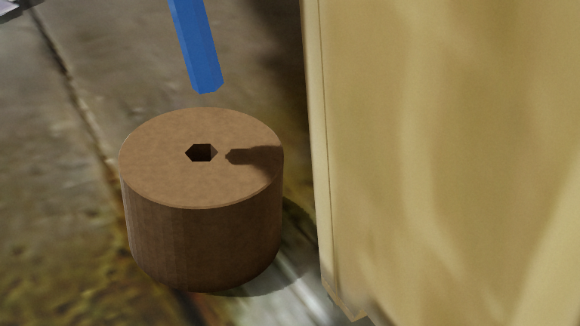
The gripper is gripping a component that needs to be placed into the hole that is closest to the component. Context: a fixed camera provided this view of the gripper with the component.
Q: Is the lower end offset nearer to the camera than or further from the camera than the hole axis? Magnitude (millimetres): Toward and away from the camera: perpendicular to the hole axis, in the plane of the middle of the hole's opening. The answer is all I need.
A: 1.1 mm nearer
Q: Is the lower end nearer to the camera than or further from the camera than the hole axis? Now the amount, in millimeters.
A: 1.1 mm nearer
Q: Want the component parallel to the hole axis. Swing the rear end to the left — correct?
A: No
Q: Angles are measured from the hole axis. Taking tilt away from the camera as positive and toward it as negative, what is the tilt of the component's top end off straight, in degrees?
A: +3°
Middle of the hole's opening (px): (201, 152)
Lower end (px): (208, 85)
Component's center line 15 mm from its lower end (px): (195, 39)
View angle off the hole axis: 52°
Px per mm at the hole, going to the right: 3.2
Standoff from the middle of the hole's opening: 25.3 mm
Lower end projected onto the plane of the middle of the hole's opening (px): (211, 154)
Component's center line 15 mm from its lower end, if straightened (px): (206, 40)
